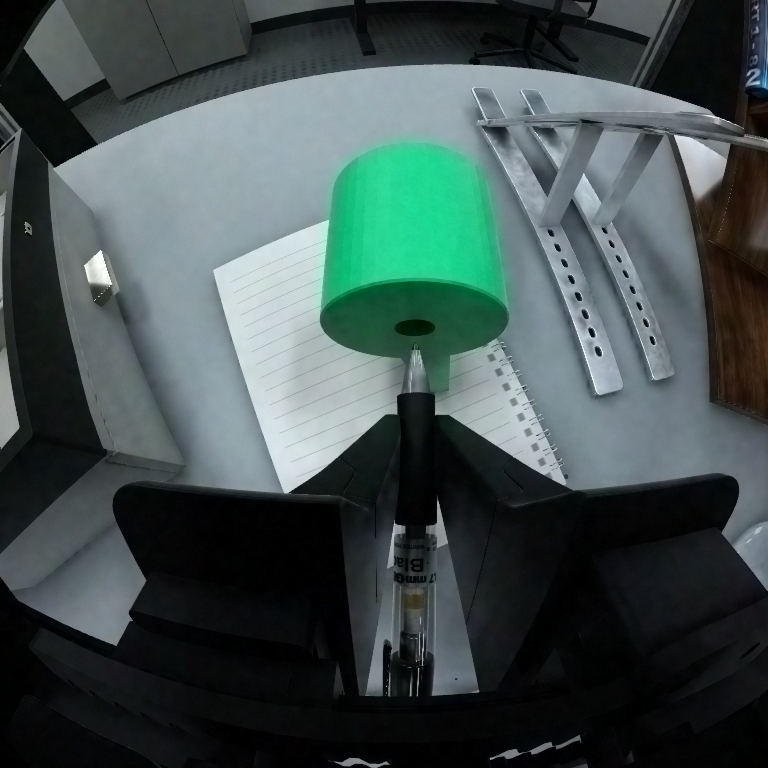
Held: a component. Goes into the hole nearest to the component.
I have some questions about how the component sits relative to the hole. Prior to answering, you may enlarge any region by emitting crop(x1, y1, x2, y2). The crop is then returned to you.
crop(330, 270, 520, 460)
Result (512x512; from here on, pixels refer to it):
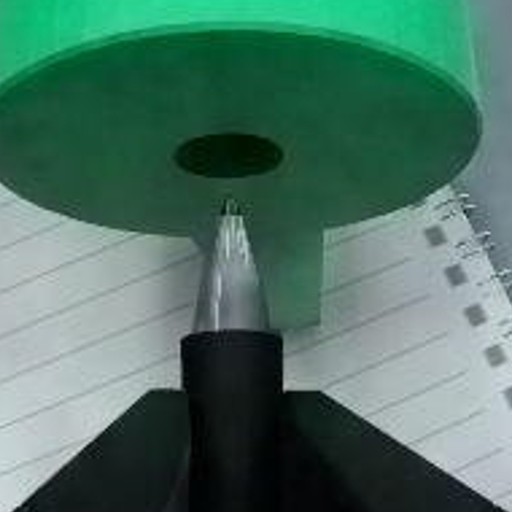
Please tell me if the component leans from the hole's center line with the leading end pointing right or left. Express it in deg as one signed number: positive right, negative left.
0
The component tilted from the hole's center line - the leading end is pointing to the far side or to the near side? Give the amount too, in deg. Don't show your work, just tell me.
near side, 1°
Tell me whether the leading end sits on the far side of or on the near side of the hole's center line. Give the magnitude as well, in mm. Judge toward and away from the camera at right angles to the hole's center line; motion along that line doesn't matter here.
far side, 4.6 mm
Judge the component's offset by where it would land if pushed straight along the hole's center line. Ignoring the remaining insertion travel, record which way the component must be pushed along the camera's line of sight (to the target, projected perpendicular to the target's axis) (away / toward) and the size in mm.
Toward, 4.6 mm
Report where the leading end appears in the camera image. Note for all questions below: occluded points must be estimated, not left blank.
[230, 195]
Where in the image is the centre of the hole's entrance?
[228, 157]
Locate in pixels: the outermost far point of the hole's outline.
[228, 178]
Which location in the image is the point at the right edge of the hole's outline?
[284, 156]
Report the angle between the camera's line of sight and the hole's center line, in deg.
66°
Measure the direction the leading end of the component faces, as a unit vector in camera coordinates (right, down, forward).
[0.01, -0.97, 0.25]
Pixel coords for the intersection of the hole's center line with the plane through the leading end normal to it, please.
[228, 179]
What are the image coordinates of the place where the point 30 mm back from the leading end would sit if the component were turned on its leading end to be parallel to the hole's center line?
[233, 462]
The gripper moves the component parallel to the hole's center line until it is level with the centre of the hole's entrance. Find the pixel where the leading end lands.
[230, 173]
